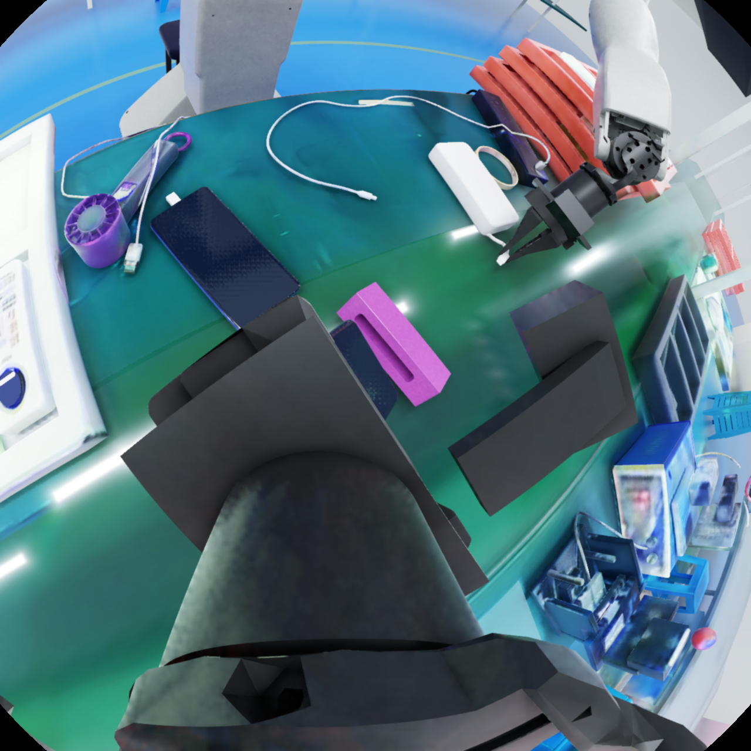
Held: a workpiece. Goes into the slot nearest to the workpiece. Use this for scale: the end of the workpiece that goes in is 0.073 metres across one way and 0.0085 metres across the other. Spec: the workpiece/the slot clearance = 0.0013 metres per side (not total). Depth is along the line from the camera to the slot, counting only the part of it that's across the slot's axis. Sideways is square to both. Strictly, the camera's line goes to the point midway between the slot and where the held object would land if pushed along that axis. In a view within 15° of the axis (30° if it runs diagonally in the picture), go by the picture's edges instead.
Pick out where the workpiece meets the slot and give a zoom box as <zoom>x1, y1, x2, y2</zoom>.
<zoom>300, 250, 470, 420</zoom>
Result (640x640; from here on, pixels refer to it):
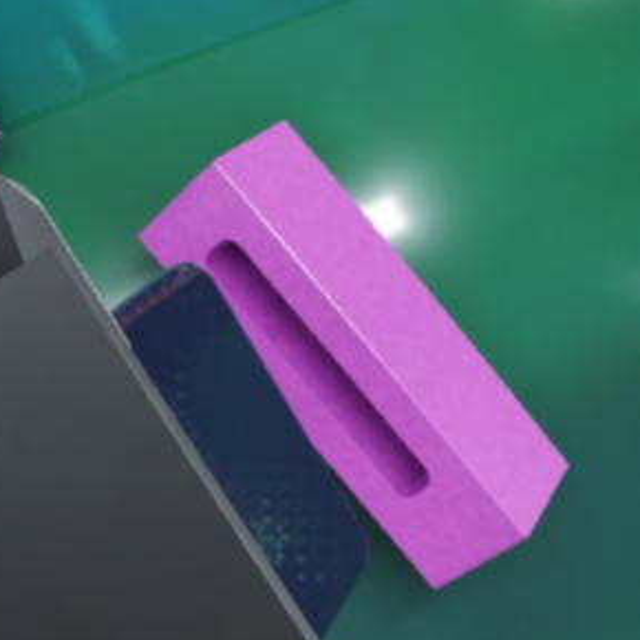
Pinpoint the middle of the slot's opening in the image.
(318, 369)
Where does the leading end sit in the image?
(276, 410)
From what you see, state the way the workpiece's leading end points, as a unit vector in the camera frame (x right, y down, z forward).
[0.35, -0.44, 0.83]
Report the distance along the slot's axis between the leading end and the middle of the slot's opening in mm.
39.6 mm
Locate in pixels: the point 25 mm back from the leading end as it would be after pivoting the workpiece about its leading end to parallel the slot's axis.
(217, 469)
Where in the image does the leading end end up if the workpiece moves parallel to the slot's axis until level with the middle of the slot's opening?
(354, 334)
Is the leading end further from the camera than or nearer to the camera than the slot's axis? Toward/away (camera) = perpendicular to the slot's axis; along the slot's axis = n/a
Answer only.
Nearer
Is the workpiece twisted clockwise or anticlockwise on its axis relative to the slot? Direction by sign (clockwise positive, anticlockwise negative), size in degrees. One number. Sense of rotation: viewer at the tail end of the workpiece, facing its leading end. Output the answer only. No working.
+12
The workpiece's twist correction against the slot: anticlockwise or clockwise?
The twist correction is anticlockwise.
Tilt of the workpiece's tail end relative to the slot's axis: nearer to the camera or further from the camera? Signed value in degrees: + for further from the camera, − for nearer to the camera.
-6
